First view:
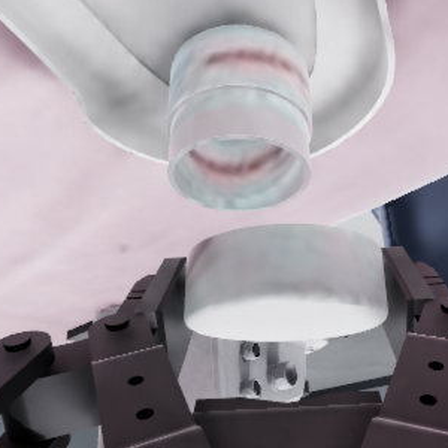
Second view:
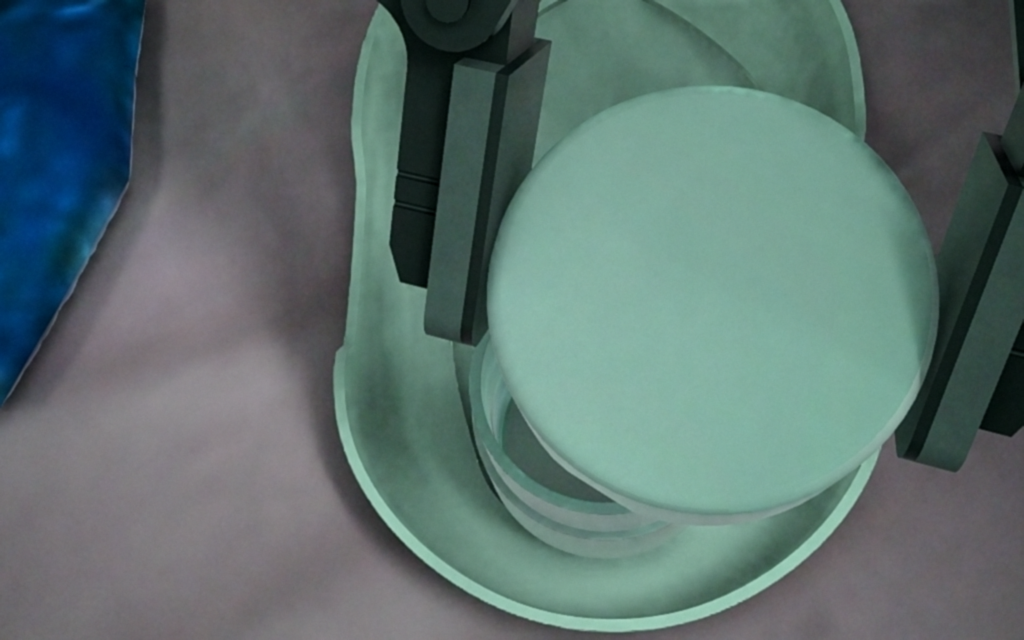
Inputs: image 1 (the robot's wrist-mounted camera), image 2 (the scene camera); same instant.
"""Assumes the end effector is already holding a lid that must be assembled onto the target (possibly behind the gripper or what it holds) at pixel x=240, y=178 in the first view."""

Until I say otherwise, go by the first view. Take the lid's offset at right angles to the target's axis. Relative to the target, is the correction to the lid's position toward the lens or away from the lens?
Away from the lens
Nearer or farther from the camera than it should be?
nearer
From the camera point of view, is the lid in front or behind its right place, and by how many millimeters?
In front, 3 mm
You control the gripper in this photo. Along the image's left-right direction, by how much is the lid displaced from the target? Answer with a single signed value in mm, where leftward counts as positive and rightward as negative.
-13 mm
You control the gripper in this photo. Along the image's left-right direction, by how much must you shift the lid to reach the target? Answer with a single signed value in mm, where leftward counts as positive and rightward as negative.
+13 mm
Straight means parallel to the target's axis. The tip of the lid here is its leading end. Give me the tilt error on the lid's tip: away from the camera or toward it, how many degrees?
Toward the camera, 5°
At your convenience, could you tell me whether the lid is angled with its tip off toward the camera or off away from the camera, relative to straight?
Toward
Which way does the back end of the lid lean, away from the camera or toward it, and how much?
Away from the camera, 5 degrees.
